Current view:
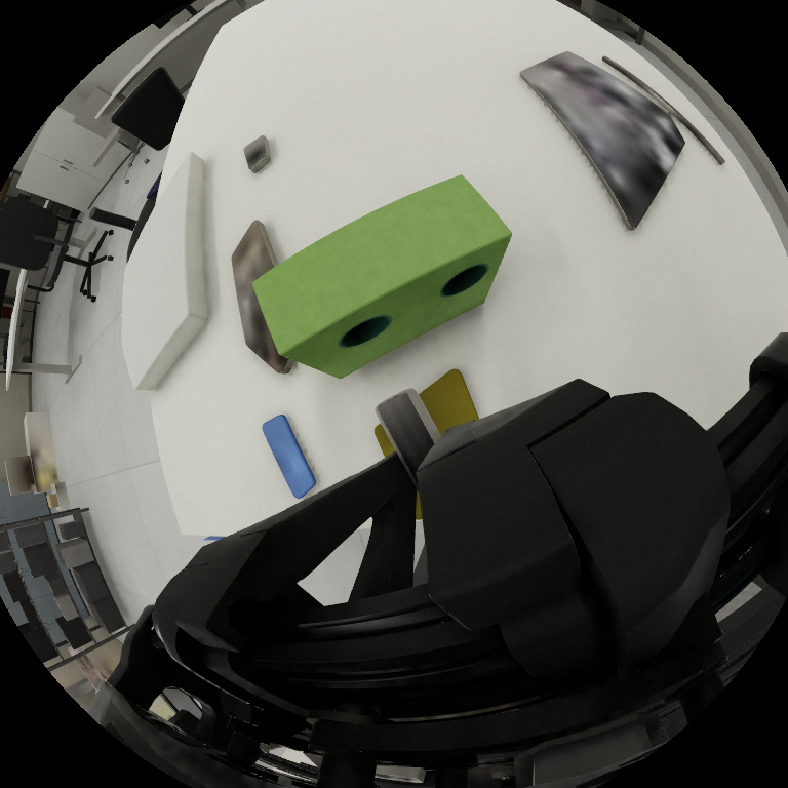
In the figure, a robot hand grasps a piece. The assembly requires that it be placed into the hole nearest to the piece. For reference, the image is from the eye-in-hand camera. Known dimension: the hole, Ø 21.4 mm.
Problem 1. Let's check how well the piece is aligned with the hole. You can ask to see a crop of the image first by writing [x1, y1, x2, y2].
[200, 210, 460, 470]
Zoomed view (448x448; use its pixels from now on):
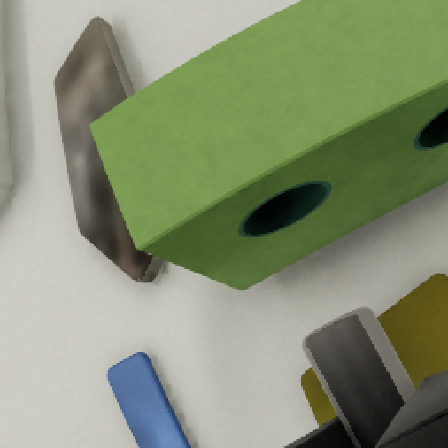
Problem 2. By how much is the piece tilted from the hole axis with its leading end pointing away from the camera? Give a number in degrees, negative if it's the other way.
-2
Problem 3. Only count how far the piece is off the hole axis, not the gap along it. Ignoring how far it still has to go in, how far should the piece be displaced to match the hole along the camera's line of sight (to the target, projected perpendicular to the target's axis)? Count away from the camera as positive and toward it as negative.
+11 mm
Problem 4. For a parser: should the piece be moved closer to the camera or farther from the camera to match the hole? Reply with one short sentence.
It should be moved farther from the camera.
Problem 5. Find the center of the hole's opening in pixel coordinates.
x=285, y=210
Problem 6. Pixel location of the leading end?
x=333, y=322
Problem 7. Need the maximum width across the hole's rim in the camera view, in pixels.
93
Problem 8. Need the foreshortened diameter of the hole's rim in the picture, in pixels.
31
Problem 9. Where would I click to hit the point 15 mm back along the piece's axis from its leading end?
x=369, y=388
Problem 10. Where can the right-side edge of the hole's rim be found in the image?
x=326, y=189
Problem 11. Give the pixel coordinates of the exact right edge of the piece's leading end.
x=368, y=303
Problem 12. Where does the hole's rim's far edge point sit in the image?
x=291, y=223
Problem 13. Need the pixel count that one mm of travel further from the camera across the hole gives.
1.5
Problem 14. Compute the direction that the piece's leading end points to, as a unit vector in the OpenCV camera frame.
[-0.47, -0.88, 0.09]
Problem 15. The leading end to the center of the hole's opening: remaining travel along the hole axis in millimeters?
29 mm
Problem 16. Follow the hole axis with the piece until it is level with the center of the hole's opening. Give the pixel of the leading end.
x=269, y=199
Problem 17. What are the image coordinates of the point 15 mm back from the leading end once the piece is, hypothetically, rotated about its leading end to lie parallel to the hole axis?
x=368, y=389
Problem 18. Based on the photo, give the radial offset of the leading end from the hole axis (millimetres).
11
